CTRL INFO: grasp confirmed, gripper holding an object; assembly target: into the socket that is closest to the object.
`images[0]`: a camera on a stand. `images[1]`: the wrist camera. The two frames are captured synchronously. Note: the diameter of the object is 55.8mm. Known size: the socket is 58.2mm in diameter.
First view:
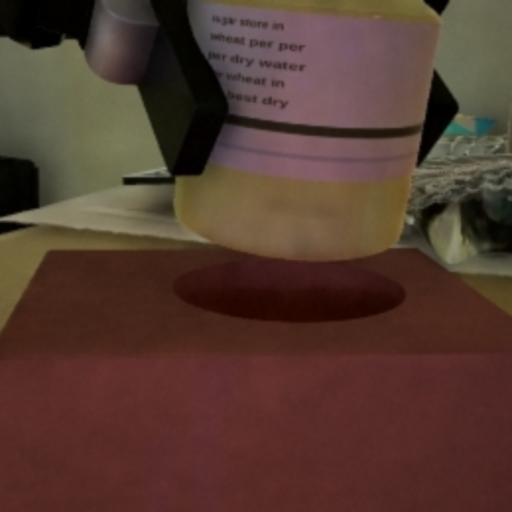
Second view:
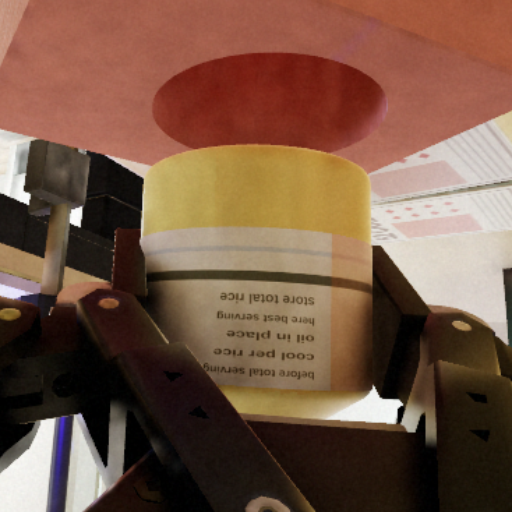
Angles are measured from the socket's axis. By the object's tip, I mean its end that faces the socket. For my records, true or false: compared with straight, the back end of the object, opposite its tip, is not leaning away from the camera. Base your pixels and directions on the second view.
False
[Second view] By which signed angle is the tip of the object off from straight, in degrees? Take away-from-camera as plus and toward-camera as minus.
-7°
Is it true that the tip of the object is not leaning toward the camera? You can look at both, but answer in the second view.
No
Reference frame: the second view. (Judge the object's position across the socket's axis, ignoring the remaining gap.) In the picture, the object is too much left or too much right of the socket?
Too much left
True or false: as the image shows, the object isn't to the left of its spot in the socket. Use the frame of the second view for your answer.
False
